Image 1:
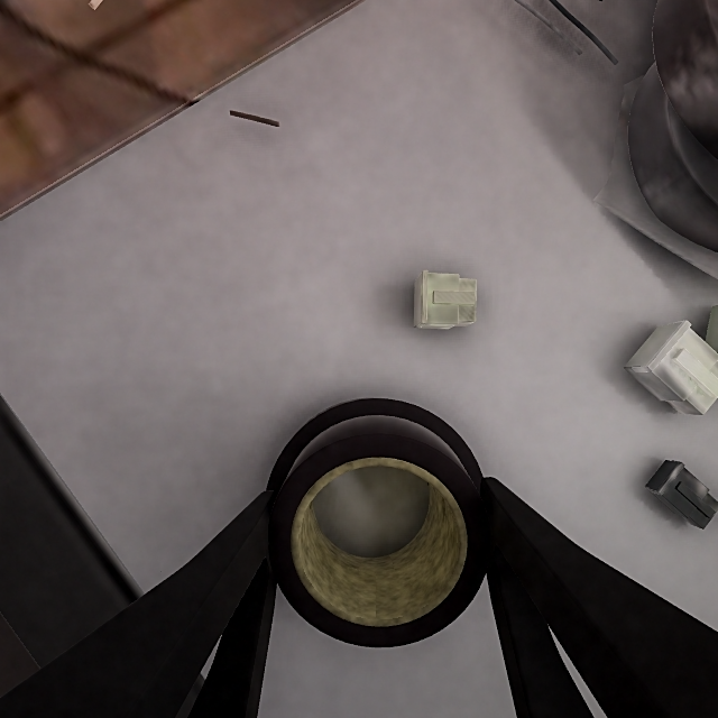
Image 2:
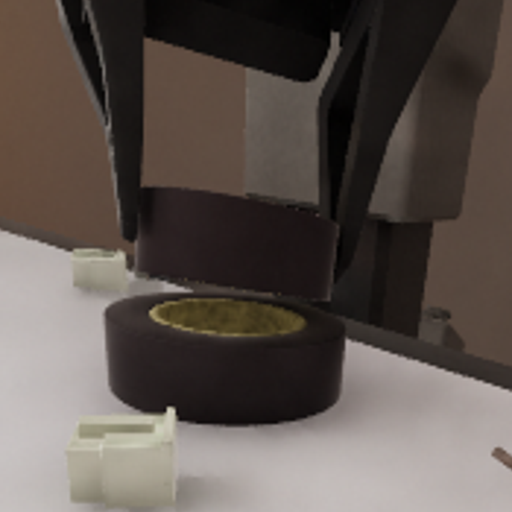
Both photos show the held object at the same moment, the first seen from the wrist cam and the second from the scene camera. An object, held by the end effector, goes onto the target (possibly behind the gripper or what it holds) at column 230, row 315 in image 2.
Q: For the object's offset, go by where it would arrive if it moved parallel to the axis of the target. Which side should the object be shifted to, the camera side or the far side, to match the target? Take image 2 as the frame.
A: The far side, 3 mm.

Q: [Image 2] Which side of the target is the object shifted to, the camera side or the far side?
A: The camera side, 3 mm.

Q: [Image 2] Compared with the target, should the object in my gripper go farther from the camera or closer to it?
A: It should go farther from the camera.

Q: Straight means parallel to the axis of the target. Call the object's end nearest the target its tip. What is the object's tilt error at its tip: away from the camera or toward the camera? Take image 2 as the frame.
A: The tip is off by 10° toward the camera.

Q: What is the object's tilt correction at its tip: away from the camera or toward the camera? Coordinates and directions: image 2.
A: The tip needs 10° away from the camera.

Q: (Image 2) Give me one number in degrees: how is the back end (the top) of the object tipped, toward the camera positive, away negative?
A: -10°

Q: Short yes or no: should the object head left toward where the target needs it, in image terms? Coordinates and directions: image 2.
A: Yes

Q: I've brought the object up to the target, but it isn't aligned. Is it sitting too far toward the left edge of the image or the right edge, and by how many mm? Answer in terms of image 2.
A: The right edge, 1 mm

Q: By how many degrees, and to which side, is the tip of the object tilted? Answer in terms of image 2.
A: 4° to the left

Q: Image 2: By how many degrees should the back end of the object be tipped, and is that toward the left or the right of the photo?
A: 4°, toward the left.

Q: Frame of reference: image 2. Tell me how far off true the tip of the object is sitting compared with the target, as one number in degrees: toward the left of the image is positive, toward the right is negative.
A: 4°
